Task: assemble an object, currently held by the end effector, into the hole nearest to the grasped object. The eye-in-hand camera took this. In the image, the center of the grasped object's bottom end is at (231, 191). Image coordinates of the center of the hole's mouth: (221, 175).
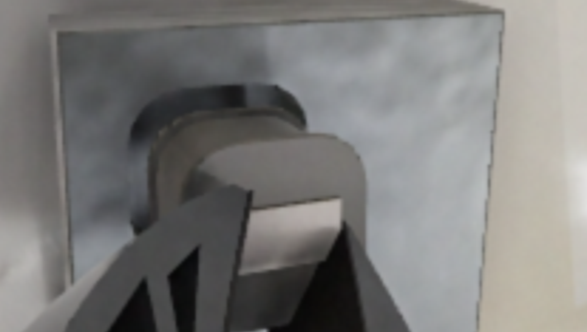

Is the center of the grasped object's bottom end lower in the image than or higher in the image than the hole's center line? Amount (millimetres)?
Higher, 1.1 mm
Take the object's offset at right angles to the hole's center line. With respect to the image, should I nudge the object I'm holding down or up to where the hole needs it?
down
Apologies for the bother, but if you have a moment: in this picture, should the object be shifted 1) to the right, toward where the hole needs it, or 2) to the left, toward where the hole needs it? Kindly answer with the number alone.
1
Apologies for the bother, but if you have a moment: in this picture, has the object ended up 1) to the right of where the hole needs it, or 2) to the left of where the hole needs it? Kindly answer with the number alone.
2
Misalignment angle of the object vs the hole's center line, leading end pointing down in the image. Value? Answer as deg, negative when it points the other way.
+4
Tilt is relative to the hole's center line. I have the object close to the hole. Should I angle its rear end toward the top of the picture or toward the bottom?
Bottom
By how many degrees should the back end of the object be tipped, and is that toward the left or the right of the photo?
2°, toward the left.
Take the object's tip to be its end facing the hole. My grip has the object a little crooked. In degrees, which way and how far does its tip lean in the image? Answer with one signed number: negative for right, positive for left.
2°
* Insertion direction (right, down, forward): [-0.30, -0.24, 0.92]
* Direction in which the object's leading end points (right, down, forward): [-0.34, -0.17, 0.93]
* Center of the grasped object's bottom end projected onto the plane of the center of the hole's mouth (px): (214, 169)
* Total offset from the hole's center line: 1.6 mm
